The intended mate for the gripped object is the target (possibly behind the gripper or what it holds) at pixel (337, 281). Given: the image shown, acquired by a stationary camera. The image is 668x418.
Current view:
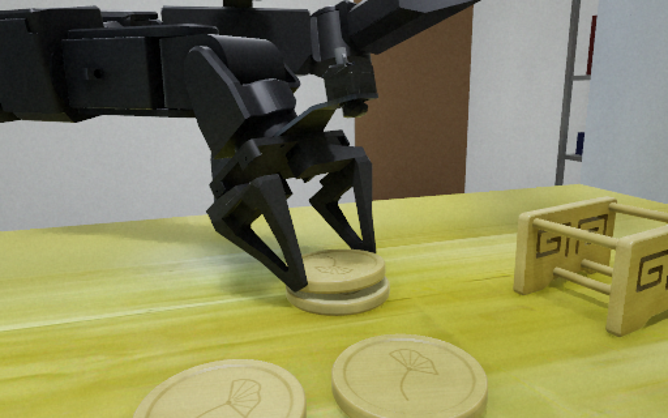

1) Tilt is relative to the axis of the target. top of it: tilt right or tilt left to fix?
right
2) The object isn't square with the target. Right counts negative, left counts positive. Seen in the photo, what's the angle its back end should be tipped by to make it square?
-2°
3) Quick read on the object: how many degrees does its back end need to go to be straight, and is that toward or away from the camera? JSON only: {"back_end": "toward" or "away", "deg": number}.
{"back_end": "toward", "deg": 2}
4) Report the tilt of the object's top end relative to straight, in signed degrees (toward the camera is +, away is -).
-2°
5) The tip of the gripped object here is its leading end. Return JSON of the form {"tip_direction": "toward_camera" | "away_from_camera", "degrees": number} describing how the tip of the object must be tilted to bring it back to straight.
{"tip_direction": "away_from_camera", "degrees": 2}
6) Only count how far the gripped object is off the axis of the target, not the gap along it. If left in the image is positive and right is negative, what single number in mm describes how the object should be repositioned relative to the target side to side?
-2.2 mm
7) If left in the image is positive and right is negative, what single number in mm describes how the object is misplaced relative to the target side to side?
+2.2 mm
